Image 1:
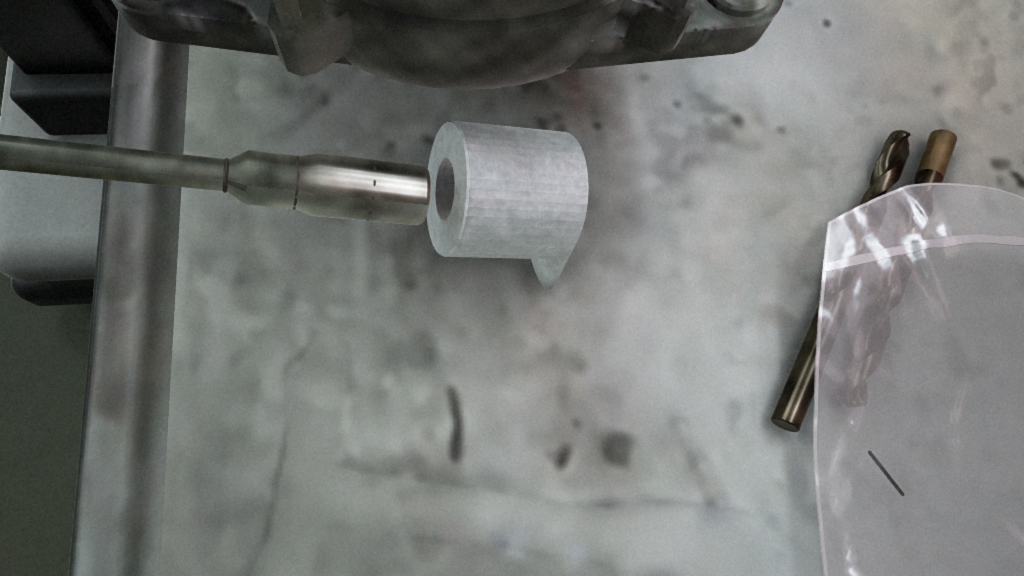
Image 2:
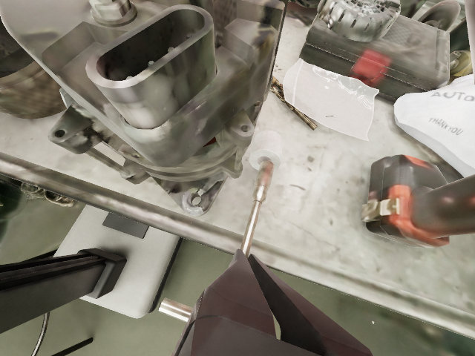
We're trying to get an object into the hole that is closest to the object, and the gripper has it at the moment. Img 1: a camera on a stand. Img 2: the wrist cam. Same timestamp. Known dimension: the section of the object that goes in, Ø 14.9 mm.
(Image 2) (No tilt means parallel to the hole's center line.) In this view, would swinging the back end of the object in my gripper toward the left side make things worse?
Yes
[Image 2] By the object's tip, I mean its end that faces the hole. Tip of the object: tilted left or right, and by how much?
Right by 4°
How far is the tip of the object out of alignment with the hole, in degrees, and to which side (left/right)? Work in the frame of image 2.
4 degrees, right
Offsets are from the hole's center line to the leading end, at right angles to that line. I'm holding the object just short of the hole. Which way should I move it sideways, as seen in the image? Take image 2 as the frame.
Left.
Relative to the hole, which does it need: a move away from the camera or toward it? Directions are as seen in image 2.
away
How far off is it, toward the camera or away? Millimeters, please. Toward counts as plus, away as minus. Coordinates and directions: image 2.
+2.5 mm
